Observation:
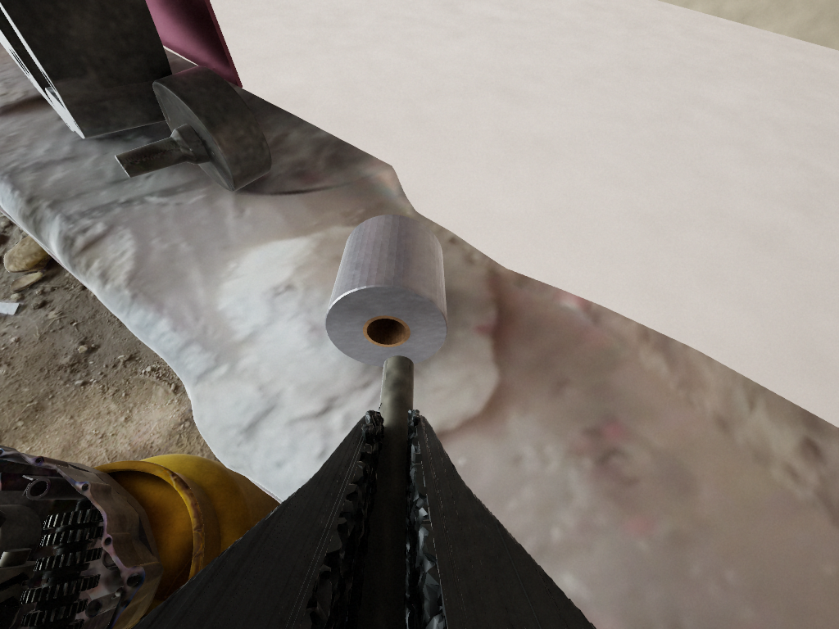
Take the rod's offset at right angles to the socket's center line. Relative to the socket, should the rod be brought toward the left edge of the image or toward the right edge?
It should be brought toward the left edge.
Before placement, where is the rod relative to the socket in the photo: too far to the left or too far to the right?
It's too far to the right.
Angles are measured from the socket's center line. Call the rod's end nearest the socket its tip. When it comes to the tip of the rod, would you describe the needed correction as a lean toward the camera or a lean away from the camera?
Toward
